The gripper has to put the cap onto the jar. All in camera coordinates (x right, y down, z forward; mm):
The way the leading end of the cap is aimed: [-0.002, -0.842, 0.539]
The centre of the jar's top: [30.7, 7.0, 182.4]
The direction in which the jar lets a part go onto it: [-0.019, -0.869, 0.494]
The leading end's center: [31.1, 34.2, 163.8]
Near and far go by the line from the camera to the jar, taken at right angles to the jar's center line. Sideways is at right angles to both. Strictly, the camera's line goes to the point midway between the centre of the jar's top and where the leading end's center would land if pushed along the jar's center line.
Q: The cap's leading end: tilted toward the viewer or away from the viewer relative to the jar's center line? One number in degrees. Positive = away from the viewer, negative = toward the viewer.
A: 3

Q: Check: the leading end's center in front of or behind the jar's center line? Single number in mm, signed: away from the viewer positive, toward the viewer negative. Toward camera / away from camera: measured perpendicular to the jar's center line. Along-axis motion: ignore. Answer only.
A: -2.7

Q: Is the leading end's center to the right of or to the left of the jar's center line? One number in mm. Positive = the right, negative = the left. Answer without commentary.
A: 0.3
